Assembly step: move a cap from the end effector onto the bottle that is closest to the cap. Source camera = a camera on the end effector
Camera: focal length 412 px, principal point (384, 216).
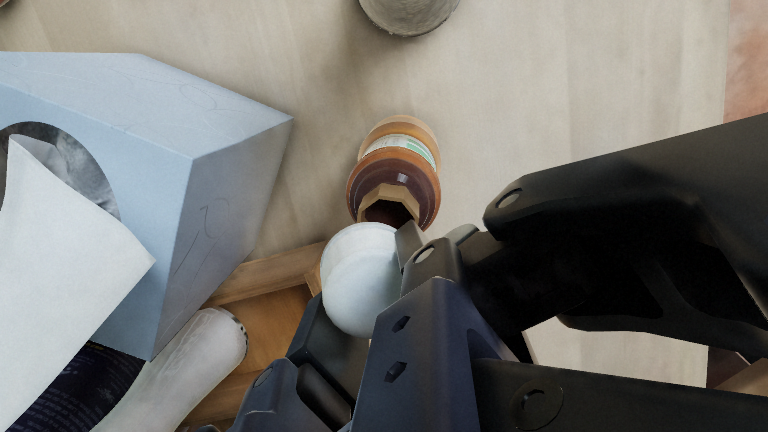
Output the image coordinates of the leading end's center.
(368, 266)
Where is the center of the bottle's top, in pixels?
(386, 225)
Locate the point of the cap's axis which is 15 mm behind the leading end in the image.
(372, 290)
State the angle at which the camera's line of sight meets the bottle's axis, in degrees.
22°
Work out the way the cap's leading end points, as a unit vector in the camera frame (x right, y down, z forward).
[-0.11, -0.32, 0.94]
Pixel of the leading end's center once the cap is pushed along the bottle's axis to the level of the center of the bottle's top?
(377, 231)
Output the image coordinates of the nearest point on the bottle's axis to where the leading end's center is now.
(379, 259)
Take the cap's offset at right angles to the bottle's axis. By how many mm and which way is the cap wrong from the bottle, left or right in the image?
2.9 mm left
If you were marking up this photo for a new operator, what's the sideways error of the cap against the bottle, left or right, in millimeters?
Left, 2.9 mm
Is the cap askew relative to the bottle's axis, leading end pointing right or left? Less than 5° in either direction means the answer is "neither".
left
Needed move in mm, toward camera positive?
3.2 mm
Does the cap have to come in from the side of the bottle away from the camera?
Yes
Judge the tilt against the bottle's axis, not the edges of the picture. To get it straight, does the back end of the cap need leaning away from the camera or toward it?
Away from the camera
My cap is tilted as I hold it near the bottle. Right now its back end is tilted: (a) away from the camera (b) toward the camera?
b
